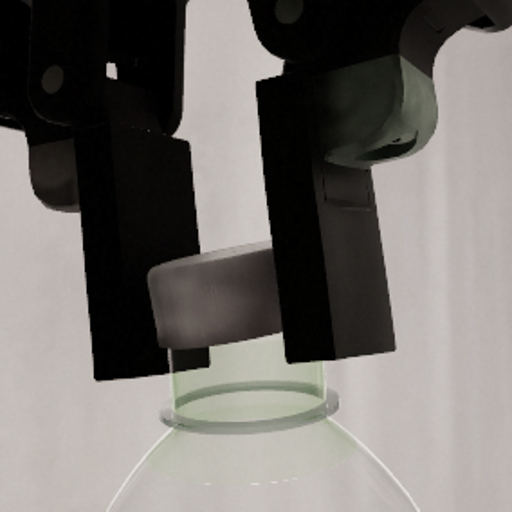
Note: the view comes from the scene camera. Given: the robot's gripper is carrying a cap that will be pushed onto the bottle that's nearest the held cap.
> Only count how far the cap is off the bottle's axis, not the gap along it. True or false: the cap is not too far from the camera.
True
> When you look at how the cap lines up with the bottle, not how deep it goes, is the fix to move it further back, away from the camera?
Yes
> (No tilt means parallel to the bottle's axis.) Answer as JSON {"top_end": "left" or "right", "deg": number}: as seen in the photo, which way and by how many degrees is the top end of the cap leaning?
{"top_end": "left", "deg": 8}
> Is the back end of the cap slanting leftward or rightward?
It slants leftward.
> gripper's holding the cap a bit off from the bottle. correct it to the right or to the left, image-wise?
to the left
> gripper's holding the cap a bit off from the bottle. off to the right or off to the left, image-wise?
to the right
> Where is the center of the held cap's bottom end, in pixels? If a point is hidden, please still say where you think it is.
[249, 325]
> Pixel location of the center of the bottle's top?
[249, 399]
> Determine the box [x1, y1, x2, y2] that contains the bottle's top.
[157, 378, 338, 424]
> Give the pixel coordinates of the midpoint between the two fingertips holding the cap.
[242, 369]
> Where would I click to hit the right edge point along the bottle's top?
[339, 393]
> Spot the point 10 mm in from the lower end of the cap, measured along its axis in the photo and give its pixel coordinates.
[236, 259]
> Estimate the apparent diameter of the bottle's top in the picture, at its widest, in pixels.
182 px
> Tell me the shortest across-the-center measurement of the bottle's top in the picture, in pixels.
46 px
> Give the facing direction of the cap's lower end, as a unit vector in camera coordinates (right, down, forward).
[0.19, 0.98, 0.05]
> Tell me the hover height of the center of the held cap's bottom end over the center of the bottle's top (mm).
12.4 mm
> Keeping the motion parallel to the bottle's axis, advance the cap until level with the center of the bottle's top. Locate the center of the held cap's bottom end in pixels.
[254, 407]
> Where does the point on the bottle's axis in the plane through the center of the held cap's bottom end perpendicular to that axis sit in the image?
[244, 320]
